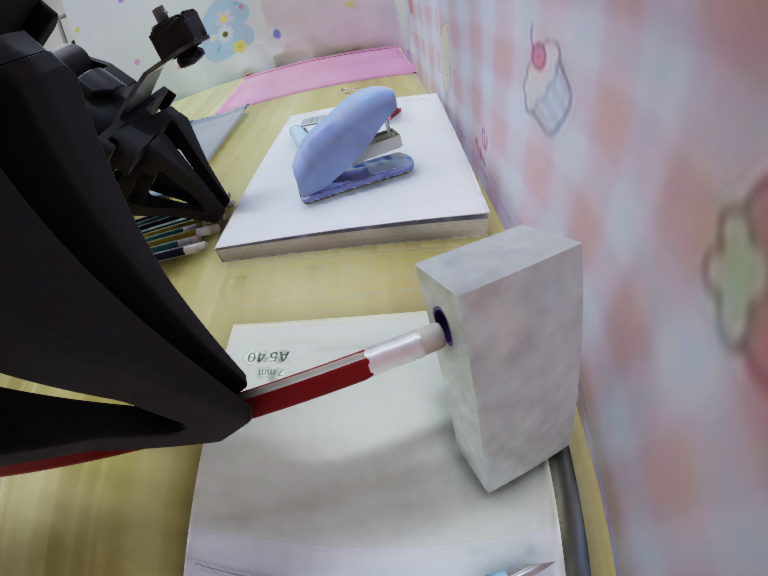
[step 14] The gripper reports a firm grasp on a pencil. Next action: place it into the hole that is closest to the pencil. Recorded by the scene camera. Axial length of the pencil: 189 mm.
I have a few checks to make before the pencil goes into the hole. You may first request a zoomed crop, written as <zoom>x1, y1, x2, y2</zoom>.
<zoom>330, 270, 510, 450</zoom>
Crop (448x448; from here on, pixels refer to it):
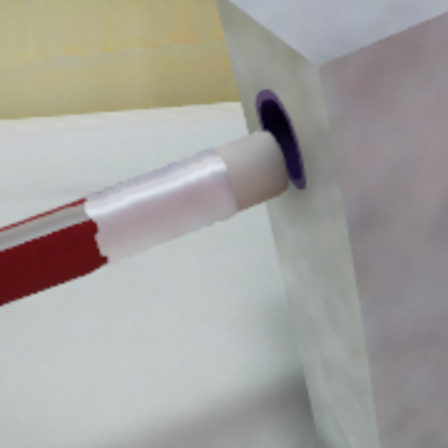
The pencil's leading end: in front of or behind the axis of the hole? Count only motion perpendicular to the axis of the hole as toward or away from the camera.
behind
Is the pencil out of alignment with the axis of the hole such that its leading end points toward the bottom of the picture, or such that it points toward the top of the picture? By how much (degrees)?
down, 1.2 degrees
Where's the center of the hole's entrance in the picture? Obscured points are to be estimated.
(280, 136)
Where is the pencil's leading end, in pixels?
(276, 157)
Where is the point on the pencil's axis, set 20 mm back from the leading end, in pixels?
(82, 232)
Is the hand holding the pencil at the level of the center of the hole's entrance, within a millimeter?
yes
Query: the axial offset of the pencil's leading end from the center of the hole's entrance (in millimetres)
0.6 mm
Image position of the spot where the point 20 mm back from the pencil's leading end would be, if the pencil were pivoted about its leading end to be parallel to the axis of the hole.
(84, 236)
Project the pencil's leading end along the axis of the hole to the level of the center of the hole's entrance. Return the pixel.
(282, 155)
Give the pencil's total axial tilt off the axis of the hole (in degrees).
1.8 degrees
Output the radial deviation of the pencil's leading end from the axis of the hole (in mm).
2.6 mm
